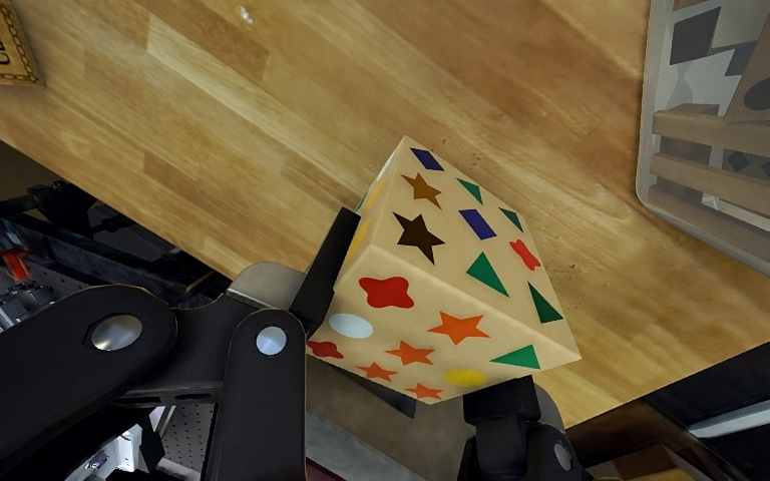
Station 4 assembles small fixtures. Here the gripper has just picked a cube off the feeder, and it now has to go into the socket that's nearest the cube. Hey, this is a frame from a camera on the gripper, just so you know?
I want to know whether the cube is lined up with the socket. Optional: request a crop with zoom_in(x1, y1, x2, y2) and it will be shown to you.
zoom_in(170, 1, 650, 481)
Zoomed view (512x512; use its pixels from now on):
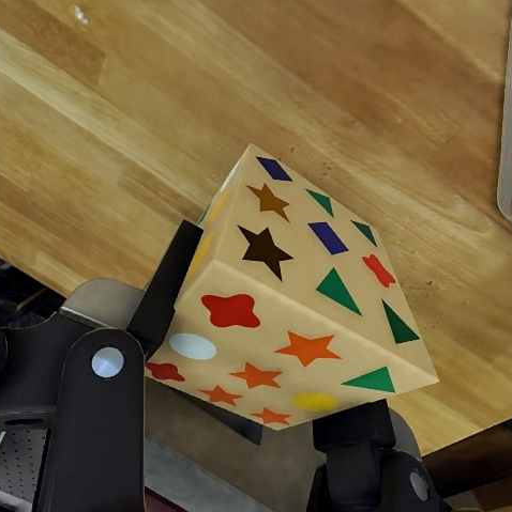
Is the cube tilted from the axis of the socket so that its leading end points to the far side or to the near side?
Far side
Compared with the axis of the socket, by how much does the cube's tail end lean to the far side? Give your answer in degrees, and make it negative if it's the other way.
-12
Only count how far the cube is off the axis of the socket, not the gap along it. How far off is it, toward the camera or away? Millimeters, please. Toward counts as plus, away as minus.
+11.6 mm
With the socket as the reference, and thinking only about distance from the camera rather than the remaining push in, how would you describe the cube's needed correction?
Further from the camera
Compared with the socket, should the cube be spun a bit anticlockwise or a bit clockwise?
clockwise
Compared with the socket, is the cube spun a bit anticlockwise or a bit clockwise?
anticlockwise
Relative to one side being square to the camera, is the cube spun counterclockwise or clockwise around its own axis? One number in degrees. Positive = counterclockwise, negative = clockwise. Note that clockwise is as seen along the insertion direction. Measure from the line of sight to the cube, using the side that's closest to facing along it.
31
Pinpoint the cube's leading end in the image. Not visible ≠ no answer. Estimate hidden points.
(222, 328)
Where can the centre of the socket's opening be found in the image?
(215, 344)
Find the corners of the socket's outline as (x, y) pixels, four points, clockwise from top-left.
(183, 273), (270, 335), (261, 448), (124, 359)
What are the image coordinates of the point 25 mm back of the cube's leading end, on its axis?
(258, 297)
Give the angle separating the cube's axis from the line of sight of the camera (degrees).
39°
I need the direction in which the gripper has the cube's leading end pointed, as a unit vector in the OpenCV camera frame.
[-0.50, 0.59, 0.63]
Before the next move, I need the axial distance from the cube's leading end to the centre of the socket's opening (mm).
19.0 mm
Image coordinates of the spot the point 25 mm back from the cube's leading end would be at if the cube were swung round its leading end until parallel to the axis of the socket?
(261, 289)
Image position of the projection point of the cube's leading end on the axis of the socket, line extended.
(239, 321)
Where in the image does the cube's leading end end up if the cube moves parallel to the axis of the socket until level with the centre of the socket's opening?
(197, 353)
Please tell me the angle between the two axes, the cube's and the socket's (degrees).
12°
